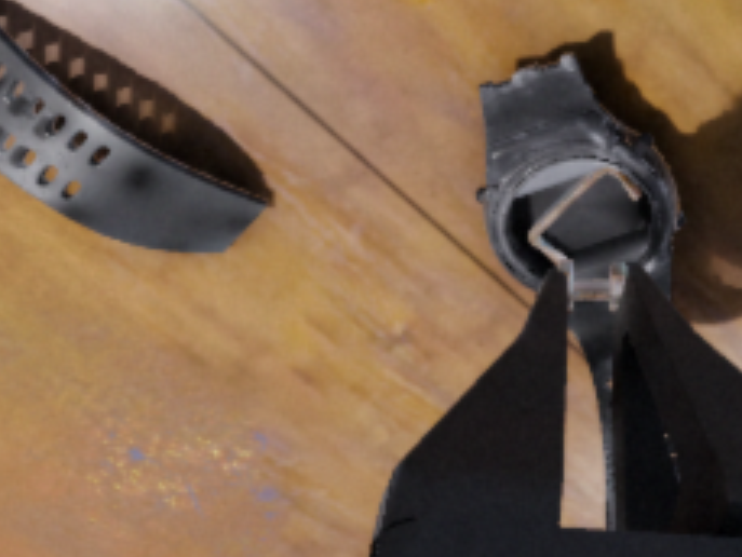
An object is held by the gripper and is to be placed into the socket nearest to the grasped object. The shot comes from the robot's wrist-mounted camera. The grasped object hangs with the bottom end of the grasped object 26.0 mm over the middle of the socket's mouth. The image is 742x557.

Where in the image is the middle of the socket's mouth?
(581, 227)
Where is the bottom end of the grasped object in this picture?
(591, 279)
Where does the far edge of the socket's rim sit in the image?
(581, 287)
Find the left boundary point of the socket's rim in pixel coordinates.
(506, 228)
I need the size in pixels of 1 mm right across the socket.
4.1
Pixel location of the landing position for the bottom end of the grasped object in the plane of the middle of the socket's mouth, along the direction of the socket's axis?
(591, 210)
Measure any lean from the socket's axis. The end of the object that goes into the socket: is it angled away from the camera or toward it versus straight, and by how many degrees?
Toward the camera, 14°
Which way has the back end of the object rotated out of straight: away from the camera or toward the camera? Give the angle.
Away from the camera, 14°
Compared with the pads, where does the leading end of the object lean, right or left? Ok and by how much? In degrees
Unclear from this view: somewhere between 17° left and 28° right. I'd look again from closer, or from another side.
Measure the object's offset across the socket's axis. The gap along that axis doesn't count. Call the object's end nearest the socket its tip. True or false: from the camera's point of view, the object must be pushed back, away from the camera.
True
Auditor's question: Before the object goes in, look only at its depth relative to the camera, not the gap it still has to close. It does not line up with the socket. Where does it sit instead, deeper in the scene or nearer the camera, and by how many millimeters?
Nearer the camera, 4.9 mm
